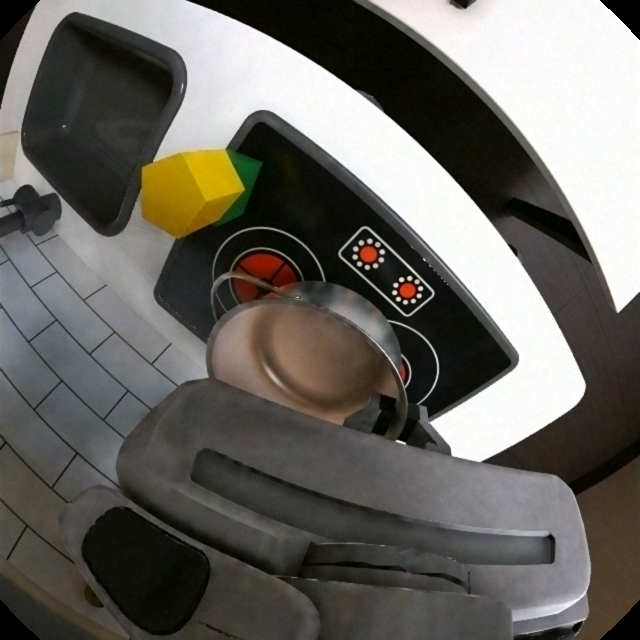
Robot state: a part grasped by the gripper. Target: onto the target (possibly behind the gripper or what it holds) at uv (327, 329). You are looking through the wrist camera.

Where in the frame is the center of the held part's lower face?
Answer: [324, 350]
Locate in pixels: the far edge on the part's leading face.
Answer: [310, 394]
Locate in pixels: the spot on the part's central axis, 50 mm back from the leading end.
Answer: [297, 397]
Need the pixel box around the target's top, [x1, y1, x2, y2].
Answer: [157, 118, 513, 450]
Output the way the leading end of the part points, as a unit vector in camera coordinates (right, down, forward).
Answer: [0.31, -0.45, 0.84]
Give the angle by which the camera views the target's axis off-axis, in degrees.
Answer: 34°
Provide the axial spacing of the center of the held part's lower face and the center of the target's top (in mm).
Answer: 24.1 mm
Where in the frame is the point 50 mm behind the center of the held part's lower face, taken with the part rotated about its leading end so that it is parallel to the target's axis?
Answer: [308, 402]
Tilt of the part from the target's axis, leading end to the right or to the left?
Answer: Right
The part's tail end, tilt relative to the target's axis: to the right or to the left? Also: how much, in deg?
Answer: Left, 8°
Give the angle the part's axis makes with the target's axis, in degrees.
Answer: 8°
